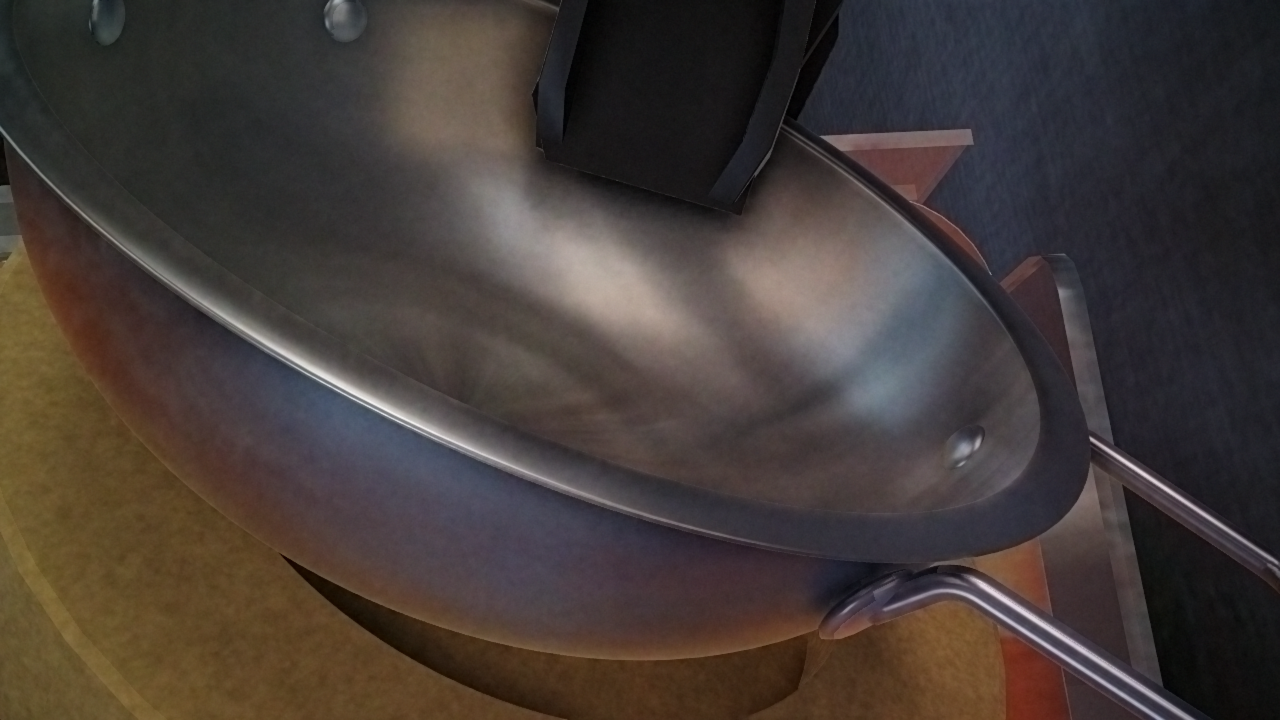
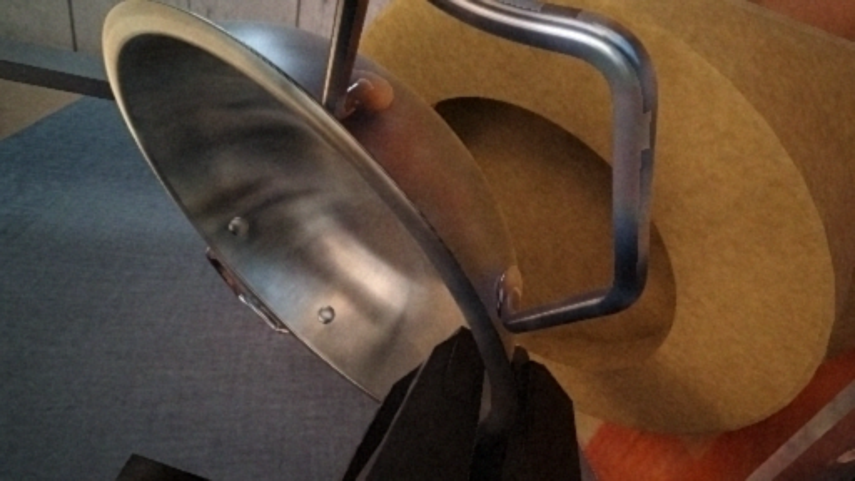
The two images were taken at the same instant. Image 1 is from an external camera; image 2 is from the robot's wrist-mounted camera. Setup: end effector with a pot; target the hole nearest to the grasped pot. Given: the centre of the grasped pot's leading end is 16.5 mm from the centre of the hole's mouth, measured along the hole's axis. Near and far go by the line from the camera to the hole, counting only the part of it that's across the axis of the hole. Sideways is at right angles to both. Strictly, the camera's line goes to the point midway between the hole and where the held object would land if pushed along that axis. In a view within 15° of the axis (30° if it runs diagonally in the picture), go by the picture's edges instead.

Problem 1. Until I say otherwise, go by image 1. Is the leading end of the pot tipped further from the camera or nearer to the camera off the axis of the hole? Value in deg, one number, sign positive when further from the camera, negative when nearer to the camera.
-5
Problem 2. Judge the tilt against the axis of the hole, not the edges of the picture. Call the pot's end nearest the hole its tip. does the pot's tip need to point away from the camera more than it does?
yes
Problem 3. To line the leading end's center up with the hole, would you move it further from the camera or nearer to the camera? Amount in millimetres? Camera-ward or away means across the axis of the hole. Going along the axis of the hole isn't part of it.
28 mm further
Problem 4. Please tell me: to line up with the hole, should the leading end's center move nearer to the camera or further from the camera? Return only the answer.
further
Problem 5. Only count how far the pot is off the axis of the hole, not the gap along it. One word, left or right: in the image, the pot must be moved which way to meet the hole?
right
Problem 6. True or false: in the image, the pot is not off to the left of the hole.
False
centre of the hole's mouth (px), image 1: (548, 444)
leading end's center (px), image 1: (452, 431)
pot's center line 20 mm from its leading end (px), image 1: (533, 256)
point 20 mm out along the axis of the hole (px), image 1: (617, 315)
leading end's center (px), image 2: (392, 187)
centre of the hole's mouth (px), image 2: (506, 249)
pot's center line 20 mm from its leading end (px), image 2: (330, 241)
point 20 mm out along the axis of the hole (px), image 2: (456, 298)
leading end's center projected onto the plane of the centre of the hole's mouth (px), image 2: (439, 153)
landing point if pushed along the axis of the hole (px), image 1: (394, 549)
